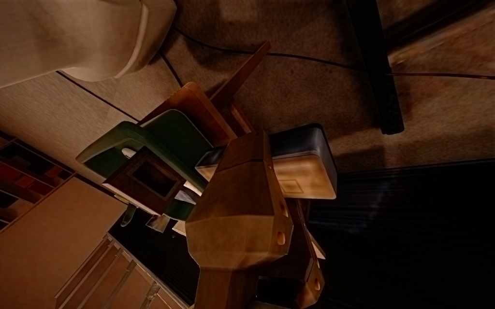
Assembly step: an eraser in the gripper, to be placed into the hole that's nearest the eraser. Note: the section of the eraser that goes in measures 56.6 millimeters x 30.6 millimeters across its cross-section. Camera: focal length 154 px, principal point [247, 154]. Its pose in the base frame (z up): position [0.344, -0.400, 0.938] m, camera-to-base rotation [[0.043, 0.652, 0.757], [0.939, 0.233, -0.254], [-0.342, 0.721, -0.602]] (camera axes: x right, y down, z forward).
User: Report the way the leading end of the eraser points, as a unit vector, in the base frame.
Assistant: [0.52, -0.85, -0.01]

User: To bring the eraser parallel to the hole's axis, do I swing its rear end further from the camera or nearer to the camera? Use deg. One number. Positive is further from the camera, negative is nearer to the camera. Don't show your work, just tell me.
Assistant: +1

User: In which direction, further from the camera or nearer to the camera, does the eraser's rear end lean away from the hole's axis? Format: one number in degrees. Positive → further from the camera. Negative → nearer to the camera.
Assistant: -1

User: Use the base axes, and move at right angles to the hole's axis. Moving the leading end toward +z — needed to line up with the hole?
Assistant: yes

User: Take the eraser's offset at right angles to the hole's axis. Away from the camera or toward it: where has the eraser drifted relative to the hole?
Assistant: Away from it

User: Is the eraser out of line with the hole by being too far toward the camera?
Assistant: No

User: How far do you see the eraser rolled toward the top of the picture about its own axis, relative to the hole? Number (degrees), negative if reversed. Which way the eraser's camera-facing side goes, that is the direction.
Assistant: 0

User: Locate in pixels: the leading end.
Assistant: [215, 172]

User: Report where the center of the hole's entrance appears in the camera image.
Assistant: [156, 178]

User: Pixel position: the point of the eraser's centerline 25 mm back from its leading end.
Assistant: [228, 171]

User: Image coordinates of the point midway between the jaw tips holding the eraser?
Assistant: [266, 163]

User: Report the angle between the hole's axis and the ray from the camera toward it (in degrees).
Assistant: 22

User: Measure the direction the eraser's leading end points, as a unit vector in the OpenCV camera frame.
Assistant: [-0.77, 0.13, 0.62]

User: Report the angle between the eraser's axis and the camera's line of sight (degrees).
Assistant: 39

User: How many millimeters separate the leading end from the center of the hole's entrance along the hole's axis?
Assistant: Can't tell exactly at this size: roughly 97 to 126 mm. A closer look would settle it.

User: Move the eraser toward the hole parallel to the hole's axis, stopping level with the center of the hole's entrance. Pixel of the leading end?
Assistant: [172, 176]
